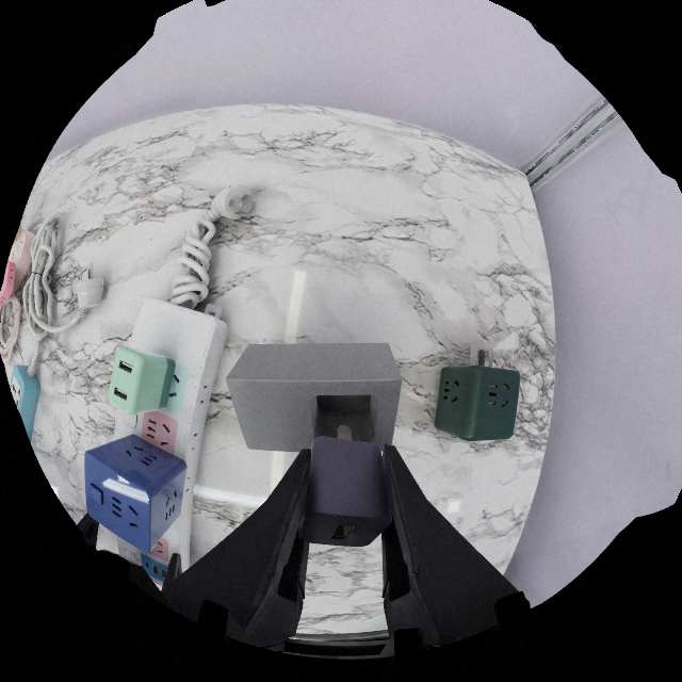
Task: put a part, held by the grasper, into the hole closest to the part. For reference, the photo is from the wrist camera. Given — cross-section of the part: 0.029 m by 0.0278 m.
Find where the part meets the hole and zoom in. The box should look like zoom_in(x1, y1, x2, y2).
zoom_in(180, 350, 420, 590)
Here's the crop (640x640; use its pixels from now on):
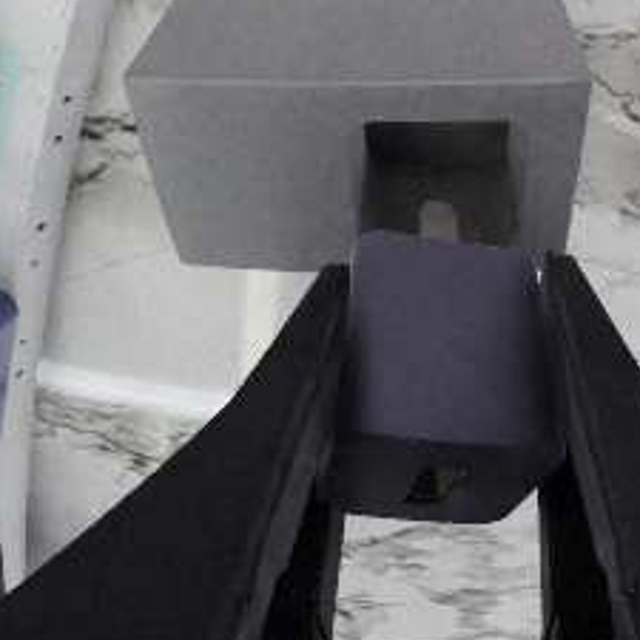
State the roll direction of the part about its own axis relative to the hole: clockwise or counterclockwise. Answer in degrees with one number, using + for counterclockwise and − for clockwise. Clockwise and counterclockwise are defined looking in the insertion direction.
-15
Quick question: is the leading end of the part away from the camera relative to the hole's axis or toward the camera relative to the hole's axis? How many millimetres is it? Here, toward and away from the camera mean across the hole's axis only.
Away, 0.6 mm
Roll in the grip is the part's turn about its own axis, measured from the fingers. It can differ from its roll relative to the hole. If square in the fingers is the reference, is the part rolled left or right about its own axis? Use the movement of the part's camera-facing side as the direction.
Right
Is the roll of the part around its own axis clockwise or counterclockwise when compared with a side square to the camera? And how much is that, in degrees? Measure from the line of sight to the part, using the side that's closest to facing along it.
Clockwise, 14 deg
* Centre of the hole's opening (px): (438, 192)
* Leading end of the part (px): (429, 229)
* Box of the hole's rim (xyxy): [343, 119, 532, 251]
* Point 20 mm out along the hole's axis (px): (440, 274)
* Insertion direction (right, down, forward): [-0.01, -0.43, 0.91]
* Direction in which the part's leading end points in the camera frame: [-0.01, -0.42, 0.91]
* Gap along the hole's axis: 8.9 mm
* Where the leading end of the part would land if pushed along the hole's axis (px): (428, 195)
